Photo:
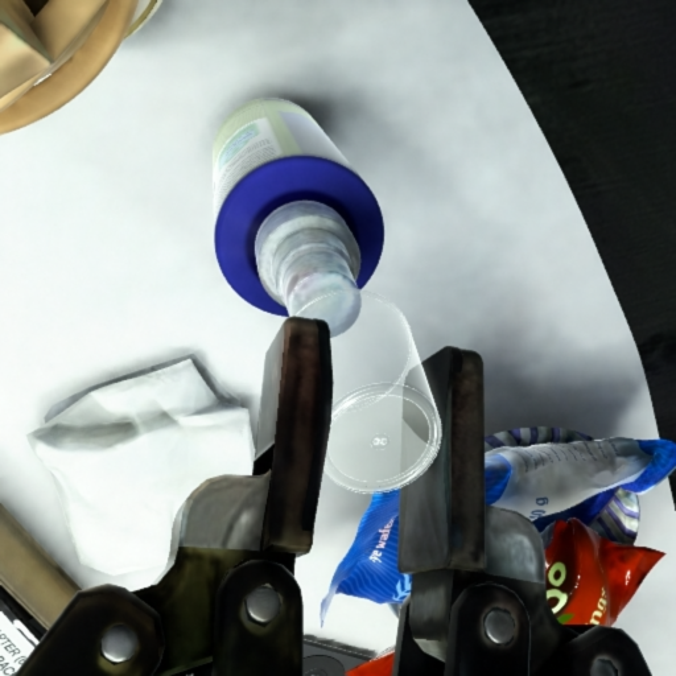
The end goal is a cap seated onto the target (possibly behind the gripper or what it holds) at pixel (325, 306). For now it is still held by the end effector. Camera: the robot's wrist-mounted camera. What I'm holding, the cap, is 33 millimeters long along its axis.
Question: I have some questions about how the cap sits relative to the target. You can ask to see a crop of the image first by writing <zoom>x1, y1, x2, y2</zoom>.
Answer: <zoom>230, 170, 500, 440</zoom>
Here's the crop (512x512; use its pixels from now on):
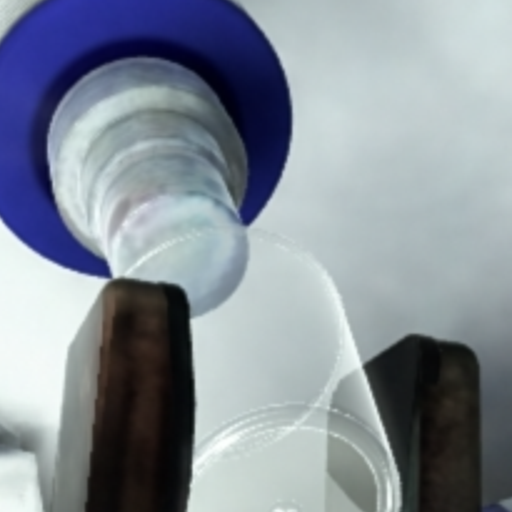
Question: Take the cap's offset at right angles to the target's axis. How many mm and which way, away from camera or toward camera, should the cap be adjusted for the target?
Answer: 2.3 mm away from the camera.
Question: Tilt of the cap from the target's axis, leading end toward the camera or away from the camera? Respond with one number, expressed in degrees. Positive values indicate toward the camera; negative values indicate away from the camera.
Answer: +1
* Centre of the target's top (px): (181, 259)
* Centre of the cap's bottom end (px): (218, 345)
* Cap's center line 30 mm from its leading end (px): (277, 498)
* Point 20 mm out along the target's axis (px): (206, 326)
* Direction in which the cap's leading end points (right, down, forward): [-0.16, -0.42, 0.89]
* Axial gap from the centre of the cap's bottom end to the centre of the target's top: 29.7 mm
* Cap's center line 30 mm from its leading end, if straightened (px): (276, 494)
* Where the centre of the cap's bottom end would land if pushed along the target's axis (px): (179, 242)
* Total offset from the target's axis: 2.3 mm
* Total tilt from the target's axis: 1 degree
